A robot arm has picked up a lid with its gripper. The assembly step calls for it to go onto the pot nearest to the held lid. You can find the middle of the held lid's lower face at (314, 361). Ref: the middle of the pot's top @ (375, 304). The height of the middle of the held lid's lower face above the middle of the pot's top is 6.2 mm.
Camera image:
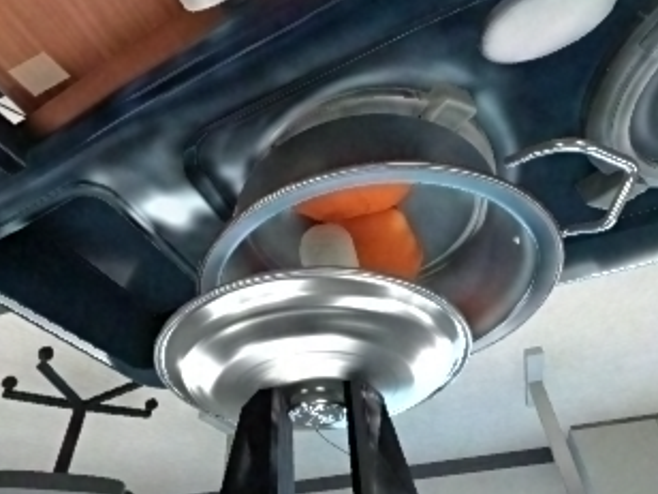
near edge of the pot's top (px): (379, 162)
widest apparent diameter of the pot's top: 374 px
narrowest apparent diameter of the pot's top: 210 px
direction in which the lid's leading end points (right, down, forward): [-0.05, -0.73, 0.68]
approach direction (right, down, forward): [-0.04, -0.76, 0.64]
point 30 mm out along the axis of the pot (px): (390, 410)
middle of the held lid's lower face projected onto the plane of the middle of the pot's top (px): (314, 343)
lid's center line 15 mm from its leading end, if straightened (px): (316, 409)
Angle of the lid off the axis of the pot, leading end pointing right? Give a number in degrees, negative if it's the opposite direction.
-1
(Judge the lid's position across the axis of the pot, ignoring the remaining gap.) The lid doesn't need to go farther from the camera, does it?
No, it doesn't.
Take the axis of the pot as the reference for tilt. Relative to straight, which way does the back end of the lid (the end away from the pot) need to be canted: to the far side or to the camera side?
Far side
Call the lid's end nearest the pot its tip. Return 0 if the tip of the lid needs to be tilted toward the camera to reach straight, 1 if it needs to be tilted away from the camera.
0
